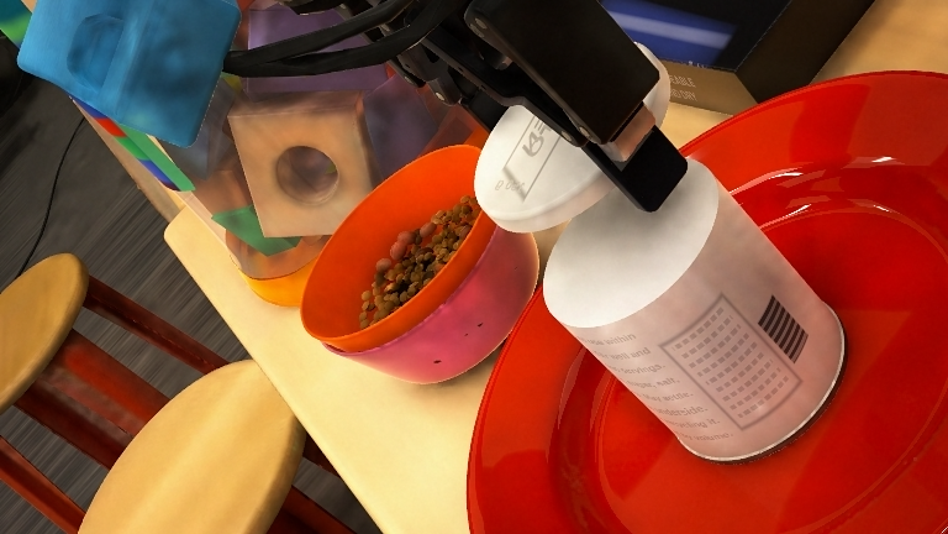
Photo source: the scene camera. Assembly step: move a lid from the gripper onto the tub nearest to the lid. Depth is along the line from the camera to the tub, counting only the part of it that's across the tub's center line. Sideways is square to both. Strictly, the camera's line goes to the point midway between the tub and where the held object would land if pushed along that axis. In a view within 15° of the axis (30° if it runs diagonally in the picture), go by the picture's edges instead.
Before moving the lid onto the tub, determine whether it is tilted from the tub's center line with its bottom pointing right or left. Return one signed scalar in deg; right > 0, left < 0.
1

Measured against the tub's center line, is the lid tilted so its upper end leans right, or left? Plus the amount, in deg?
left, 1 deg

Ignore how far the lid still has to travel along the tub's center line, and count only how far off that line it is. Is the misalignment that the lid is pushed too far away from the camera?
Yes

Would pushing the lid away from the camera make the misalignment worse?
Yes

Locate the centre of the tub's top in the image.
(627, 239)

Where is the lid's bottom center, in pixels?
(576, 141)

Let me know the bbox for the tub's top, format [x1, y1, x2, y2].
[543, 157, 717, 327]

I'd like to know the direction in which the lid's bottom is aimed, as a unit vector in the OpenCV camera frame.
[0.64, 0.58, 0.50]

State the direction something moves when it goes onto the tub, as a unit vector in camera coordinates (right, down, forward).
[0.63, 0.60, 0.50]

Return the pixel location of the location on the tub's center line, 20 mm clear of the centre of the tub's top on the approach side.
(593, 203)

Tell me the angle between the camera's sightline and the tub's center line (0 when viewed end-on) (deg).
57 deg

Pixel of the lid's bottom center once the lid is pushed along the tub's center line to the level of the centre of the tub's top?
(625, 194)
